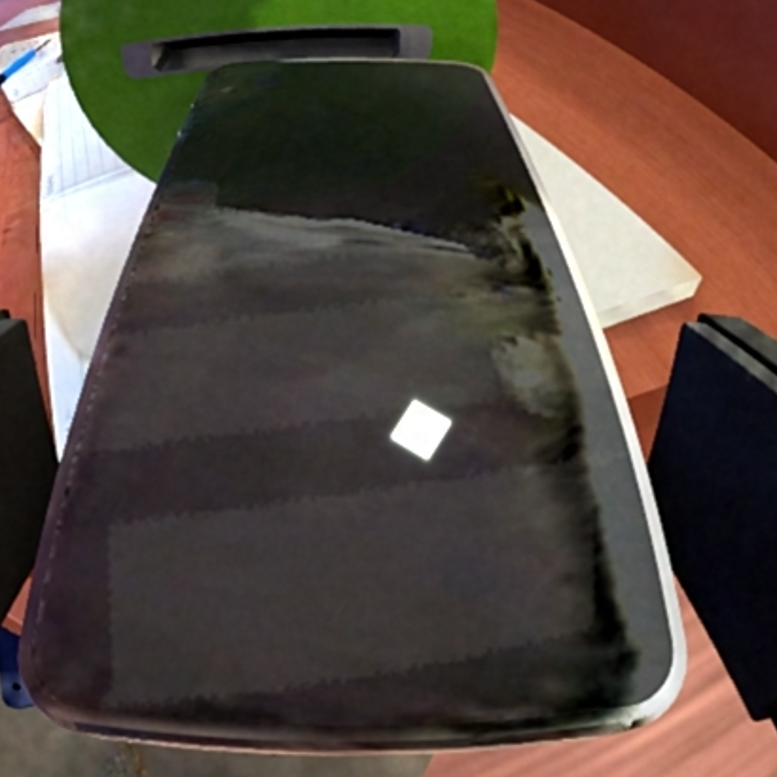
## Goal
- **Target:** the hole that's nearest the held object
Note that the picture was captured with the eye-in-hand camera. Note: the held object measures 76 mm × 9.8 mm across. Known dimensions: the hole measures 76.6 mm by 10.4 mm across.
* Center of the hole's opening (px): (273, 45)
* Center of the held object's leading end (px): (348, 71)
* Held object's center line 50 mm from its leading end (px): (349, 156)
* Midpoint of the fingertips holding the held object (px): (355, 416)
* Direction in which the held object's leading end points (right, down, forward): [0.01, -0.84, 0.55]
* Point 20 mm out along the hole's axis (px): (267, 69)
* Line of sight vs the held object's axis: 21.6 degrees
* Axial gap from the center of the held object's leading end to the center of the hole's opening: 20.2 mm
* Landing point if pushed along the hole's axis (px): (346, 48)

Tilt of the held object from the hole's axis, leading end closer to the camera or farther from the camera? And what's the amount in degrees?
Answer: Farther, 0.6 degrees

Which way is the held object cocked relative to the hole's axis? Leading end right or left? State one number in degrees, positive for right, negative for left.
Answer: 0.8

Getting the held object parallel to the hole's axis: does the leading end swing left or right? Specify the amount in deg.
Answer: Left, 0.8 degrees

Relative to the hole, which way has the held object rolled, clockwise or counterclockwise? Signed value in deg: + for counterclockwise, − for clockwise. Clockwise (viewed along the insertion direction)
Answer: -0.6

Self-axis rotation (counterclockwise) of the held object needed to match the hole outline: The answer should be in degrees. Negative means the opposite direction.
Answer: 0.6
